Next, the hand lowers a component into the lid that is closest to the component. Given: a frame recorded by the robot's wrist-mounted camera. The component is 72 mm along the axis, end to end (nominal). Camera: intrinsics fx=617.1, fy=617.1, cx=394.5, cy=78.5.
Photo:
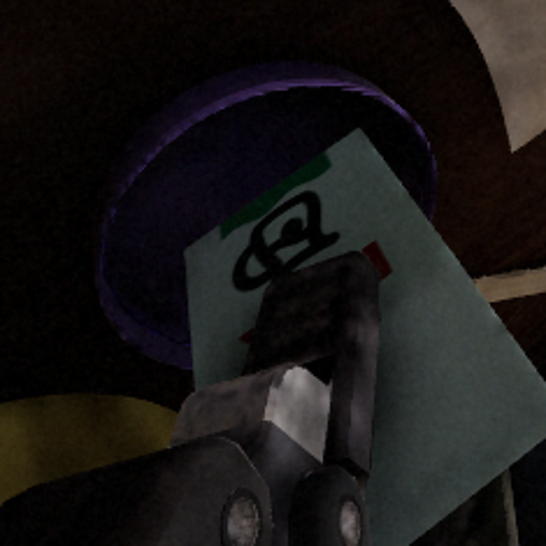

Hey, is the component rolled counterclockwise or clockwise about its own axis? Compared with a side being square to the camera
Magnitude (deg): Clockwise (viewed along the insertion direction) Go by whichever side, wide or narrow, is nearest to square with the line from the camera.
counterclockwise, 13°
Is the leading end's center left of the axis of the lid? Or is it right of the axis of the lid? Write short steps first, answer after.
Leading end at (327,250), lid at (288,238)
Gap along the axis ≈ 10.3 mm
Pushed straight in, it lands at (313,226)
Its miss has a component of 28.0 px right
Scale that way ≈ 3.79 px/mm
Offset = 28.0 / 3.79 = 7.4 mm
Final answer: right
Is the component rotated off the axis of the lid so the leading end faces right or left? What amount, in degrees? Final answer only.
right, 5°
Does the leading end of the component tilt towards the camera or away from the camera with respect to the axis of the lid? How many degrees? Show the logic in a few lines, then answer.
Leading end at (327,250)
50 mm back along its center line: (390,401)
If it were straight, that would be at (420,411)
The difference has a component of 21.4 px towards the camera
At about 2.81 px/mm, that's 21.4 / 2.81 = 7.6 mm
Its back end leans asin(7.6 / 50) = 9° that way, so its leading end points away from the camera
Final answer: away, 9°
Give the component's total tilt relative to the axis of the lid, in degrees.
10°
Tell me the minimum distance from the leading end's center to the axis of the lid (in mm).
7.4 mm
